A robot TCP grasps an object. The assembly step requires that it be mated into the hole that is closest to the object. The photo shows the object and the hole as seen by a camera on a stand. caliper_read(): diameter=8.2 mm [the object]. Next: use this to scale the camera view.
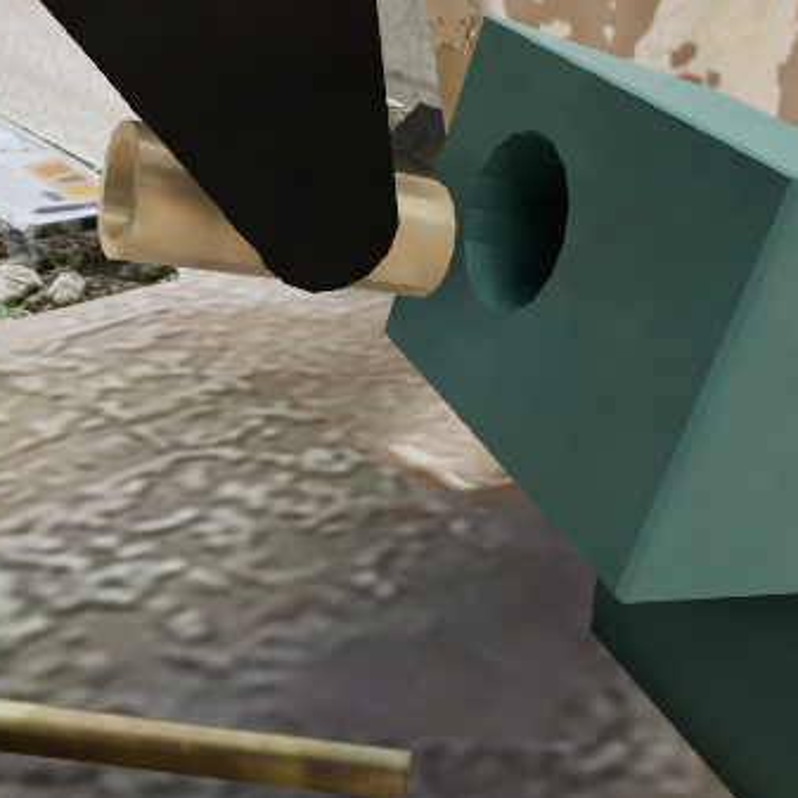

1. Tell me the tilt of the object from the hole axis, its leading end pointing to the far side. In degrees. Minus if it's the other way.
1
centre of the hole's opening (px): (513, 222)
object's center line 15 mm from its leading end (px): (214, 204)
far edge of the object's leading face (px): (396, 232)
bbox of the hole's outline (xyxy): [464, 131, 569, 313]
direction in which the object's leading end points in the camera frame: [0.77, 0.06, 0.64]
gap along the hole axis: 8 mm
